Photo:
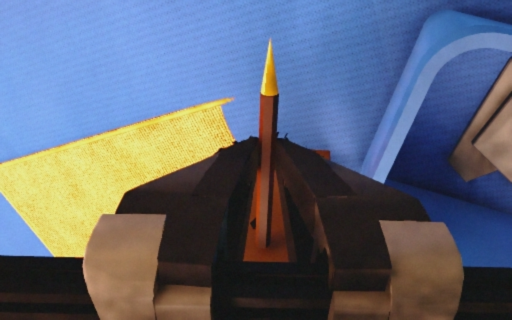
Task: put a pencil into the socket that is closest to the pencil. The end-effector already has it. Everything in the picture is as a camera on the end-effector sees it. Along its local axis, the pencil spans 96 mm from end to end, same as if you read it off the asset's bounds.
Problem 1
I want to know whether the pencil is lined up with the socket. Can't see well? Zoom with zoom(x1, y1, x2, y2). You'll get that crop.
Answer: zoom(210, 190, 320, 300)
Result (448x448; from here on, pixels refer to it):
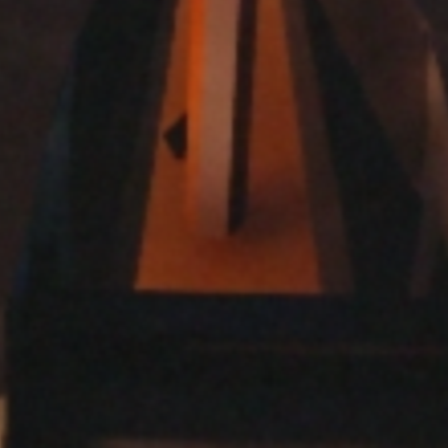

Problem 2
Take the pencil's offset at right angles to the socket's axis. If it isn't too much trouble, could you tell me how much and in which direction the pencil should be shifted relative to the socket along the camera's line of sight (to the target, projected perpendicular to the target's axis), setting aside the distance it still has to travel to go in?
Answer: 17 mm away from the camera

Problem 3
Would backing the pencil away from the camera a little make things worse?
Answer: No

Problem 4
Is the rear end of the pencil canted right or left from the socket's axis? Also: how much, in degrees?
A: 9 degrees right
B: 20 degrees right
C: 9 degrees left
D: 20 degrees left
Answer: A

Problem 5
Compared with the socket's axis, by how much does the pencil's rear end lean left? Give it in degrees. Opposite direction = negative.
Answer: -9

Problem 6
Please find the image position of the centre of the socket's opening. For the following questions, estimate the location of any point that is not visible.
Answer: [202, 135]

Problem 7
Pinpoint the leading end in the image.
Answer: [214, 220]

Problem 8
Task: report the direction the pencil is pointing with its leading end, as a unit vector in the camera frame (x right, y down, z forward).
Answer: [-0.03, 0.84, 0.54]

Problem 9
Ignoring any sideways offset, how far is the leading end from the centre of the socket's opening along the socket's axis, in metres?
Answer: 0.002 m

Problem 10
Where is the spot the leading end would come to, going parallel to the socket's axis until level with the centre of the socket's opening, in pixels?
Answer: [216, 234]

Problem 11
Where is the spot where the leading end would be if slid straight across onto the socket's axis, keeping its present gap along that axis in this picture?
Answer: [200, 122]
